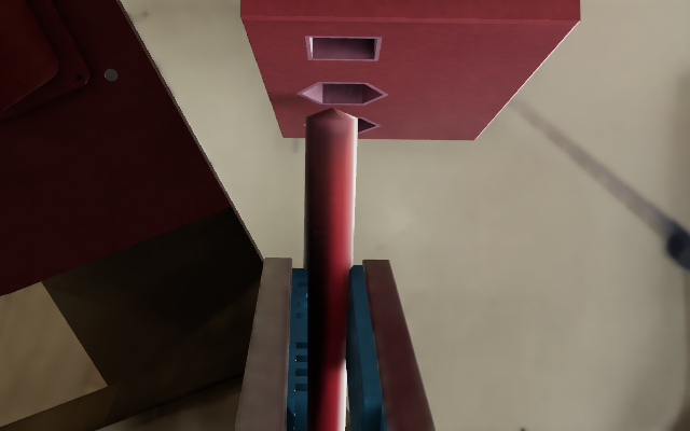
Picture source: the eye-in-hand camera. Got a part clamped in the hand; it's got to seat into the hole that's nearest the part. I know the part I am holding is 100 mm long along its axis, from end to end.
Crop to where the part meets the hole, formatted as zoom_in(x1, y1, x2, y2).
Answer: zoom_in(200, 40, 490, 330)
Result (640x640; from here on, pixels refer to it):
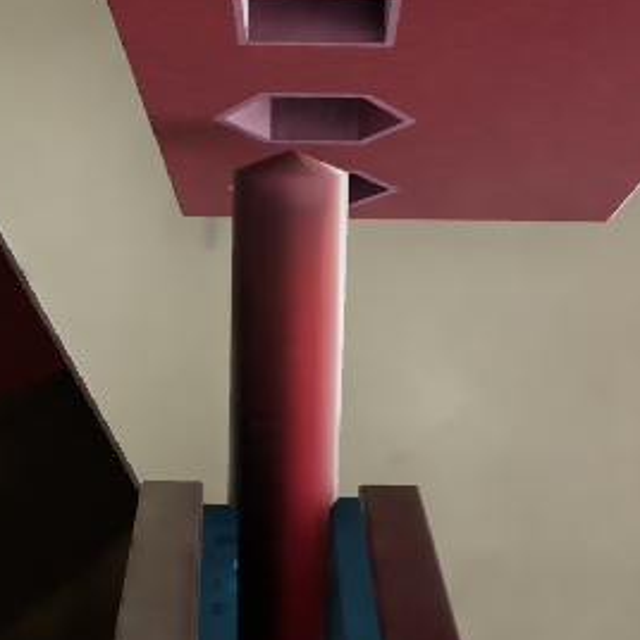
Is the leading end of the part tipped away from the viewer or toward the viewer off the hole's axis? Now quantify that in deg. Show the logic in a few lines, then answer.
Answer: If it were straight, the part would be seen about 76° from end-on
It's seen about 98° from end-on
Its tail end leans 98 - 76 = 22° away from the viewer, so its leading end points toward the viewer
Answer: 22° toward
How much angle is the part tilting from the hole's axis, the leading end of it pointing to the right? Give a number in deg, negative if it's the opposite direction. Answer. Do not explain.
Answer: 1
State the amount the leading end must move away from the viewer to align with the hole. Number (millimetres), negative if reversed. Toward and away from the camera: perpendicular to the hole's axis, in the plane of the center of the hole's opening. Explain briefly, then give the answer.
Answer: Leading end at (291, 149), hole at (314, 120)
Gap along the axis ≈ 2.8 mm
Pushed straight in, it lands at (291, 119)
Its miss has a component of 0.4 px toward the viewer
Scale that way ≈ 2.95 px/mm
Offset = 0.4 / 2.95 = 0.1 mm
Answer: 0.1
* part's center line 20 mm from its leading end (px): (286, 363)
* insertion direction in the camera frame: [0.01, -0.99, 0.11]
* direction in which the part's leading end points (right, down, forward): [0.03, -0.96, -0.28]
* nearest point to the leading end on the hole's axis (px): (314, 150)
